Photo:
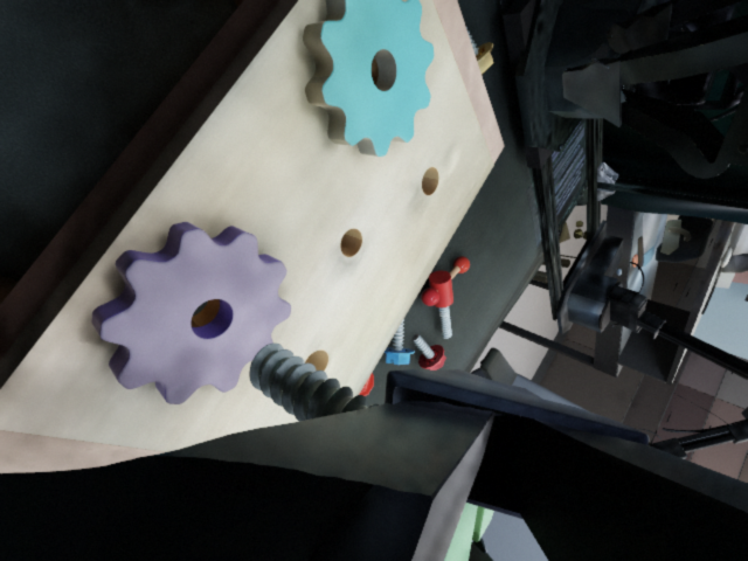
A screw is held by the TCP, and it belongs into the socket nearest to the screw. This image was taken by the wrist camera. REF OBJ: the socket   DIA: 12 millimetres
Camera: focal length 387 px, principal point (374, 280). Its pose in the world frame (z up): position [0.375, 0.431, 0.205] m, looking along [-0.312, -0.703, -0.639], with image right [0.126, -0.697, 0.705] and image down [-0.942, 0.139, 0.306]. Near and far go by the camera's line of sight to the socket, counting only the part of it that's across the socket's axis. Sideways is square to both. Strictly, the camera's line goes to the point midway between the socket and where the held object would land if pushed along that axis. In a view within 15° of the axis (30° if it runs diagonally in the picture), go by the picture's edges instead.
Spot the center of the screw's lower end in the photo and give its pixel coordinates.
(265, 360)
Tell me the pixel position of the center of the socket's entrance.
(213, 319)
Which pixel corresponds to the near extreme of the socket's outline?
(198, 307)
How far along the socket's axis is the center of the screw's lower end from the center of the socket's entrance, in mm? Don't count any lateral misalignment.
24.4 mm
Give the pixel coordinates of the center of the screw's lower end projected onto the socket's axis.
(256, 356)
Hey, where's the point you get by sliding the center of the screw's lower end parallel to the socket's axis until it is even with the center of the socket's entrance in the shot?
(221, 324)
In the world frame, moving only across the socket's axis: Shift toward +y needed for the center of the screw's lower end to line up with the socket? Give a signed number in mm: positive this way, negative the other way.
2.4
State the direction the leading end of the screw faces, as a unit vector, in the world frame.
[0.00, 0.09, -1.00]
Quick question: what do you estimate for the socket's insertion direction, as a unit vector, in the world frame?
[0.00, 0.00, -1.00]
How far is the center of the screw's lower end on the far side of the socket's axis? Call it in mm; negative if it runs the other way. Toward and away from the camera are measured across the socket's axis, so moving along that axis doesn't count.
3.1
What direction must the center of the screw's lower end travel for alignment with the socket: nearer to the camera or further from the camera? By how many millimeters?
nearer, 3.1 mm
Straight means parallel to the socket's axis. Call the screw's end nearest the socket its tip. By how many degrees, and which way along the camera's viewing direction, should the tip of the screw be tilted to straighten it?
3.1° away from the camera
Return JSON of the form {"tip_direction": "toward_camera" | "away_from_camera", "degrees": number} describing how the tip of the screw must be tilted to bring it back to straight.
{"tip_direction": "away_from_camera", "degrees": 3.1}
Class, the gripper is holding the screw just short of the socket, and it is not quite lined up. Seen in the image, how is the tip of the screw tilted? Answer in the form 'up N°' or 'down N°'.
down 3.9°
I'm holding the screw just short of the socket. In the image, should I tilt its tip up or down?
Up
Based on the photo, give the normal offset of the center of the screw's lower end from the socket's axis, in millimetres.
3.2 mm
